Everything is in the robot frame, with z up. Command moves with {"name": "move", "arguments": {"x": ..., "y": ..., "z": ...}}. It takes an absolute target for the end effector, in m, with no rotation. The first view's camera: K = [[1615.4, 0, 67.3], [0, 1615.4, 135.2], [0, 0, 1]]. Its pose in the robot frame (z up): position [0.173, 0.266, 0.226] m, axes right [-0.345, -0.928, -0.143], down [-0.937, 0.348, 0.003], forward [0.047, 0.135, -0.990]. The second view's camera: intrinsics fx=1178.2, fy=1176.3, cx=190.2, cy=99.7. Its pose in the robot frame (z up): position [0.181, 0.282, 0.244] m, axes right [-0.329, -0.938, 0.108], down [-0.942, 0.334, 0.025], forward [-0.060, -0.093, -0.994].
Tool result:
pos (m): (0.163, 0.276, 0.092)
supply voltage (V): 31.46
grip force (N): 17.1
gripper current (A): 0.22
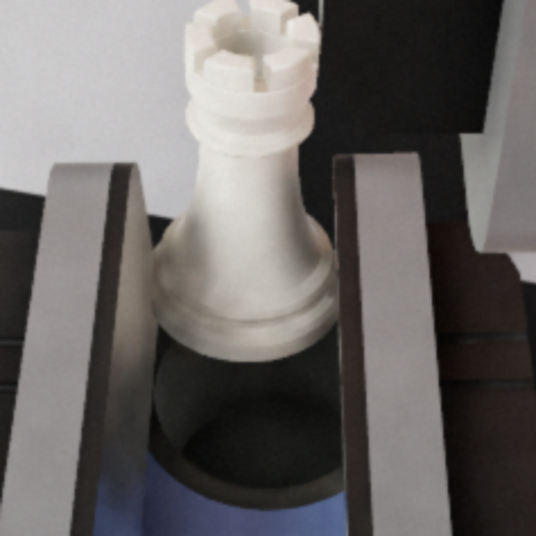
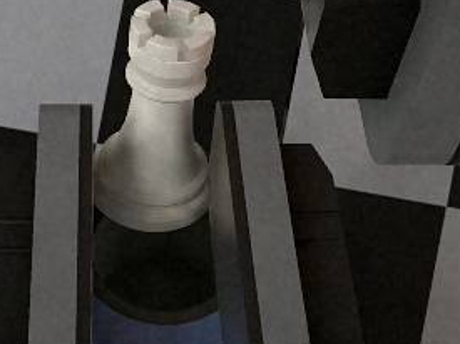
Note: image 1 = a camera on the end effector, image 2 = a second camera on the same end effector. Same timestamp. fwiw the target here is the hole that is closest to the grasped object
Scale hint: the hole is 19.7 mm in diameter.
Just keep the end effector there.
{"name": "move", "arguments": {"x": 0.163, "y": 0.276, "z": 0.092}}
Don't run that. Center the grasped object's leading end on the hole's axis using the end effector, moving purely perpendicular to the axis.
{"name": "move", "arguments": {"x": 0.158, "y": 0.276, "z": 0.097}}
